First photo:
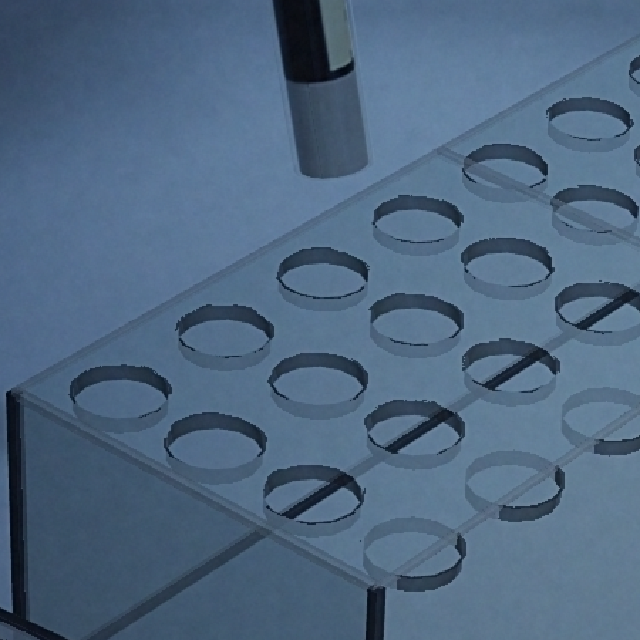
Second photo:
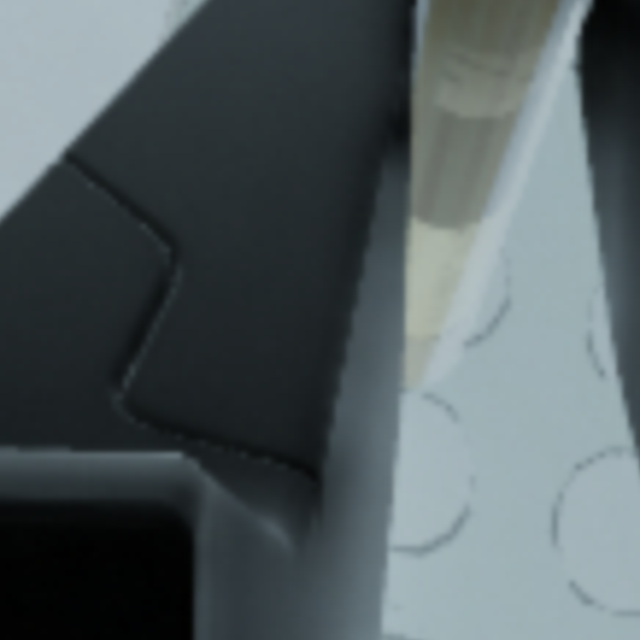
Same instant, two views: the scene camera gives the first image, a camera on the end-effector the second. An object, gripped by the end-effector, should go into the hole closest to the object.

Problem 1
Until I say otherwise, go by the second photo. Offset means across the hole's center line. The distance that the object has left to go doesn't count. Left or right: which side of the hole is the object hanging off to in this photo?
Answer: left
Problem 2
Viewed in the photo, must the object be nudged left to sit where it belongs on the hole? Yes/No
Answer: No
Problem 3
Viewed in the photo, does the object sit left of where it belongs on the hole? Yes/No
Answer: Yes
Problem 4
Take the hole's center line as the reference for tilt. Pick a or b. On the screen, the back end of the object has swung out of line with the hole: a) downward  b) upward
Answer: b
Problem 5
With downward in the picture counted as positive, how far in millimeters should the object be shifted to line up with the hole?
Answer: -3.2 mm
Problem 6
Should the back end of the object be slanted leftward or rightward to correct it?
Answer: It should be slanted leftward.
